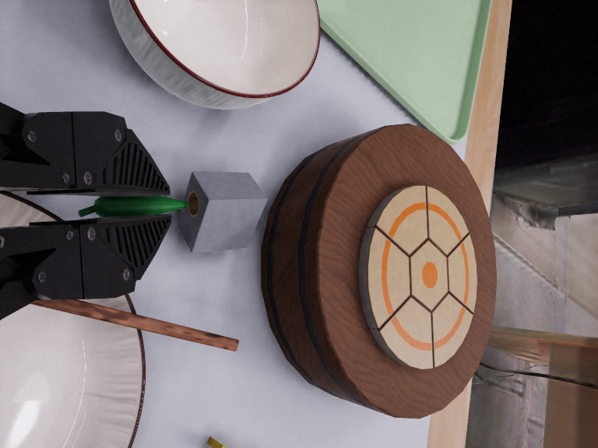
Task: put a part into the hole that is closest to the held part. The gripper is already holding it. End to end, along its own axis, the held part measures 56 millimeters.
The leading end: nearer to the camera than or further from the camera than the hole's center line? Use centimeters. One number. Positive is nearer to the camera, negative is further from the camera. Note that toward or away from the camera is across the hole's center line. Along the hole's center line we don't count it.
0.1

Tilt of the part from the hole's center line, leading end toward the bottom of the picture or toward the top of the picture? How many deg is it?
0.1 degrees up

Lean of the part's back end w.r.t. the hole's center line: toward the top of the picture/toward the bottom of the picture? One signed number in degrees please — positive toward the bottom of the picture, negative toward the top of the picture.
0.1

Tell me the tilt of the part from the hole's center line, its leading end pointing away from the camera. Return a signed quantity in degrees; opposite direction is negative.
8.5

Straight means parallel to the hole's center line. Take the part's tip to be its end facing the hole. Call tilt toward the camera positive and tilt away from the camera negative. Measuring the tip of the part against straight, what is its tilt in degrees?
-8.5°

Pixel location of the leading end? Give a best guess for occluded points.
(187, 204)

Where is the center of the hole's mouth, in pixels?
(193, 204)

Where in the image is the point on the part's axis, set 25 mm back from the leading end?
(144, 205)

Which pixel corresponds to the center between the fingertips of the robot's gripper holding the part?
(143, 205)

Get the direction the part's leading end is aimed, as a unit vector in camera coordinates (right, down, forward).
[0.68, -0.06, 0.73]

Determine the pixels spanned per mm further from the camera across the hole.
0.8

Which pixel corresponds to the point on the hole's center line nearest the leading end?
(187, 204)

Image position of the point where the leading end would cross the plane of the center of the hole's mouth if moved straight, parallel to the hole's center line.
(193, 204)
